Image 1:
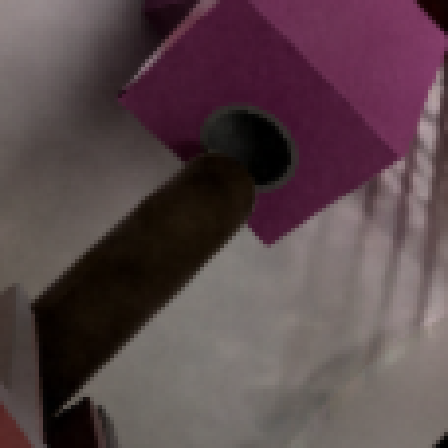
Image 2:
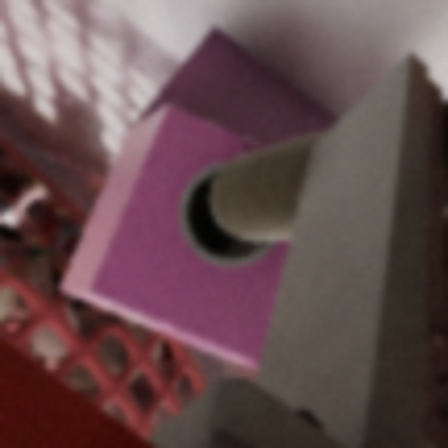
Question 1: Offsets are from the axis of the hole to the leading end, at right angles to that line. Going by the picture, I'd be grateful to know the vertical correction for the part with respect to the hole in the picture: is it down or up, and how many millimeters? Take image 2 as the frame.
Down, 2.3 mm
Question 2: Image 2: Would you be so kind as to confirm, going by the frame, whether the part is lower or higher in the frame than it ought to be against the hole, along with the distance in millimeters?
Higher, 2.3 mm
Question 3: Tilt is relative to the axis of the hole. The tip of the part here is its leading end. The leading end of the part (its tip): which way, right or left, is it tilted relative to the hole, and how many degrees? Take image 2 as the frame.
Left, 10°
